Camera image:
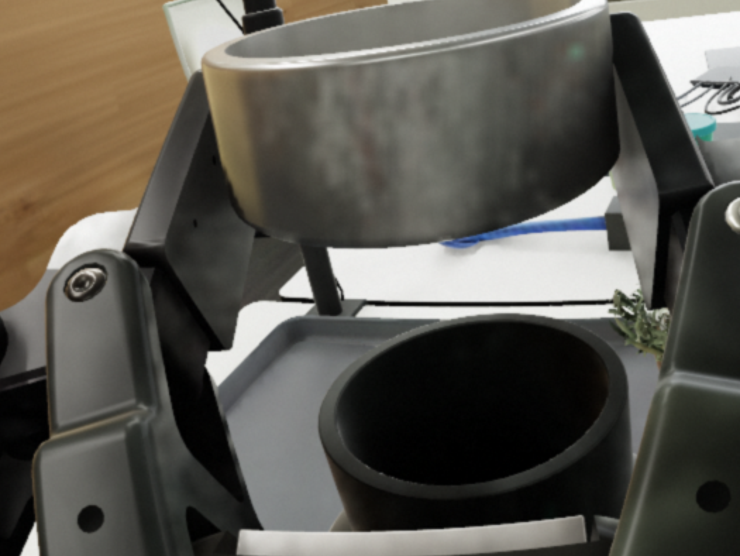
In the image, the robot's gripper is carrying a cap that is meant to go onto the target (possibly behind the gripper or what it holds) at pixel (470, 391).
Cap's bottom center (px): (425, 169)
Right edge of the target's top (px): (622, 357)
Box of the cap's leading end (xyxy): [234, 114, 620, 253]
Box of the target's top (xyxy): [318, 312, 628, 500]
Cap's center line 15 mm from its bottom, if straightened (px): (406, 68)
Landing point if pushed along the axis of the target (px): (464, 370)
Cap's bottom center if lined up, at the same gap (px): (430, 182)

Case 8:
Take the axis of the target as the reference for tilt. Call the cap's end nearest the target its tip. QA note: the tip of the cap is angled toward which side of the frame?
Left

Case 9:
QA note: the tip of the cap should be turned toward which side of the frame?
Right

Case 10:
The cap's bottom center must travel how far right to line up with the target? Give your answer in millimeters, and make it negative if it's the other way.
0.3

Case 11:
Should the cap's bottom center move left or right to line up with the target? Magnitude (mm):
0.3 mm right

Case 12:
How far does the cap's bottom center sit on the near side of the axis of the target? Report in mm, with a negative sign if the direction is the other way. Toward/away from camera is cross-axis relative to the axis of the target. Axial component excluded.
-6.0

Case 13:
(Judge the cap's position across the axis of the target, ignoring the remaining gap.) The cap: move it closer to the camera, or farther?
Closer
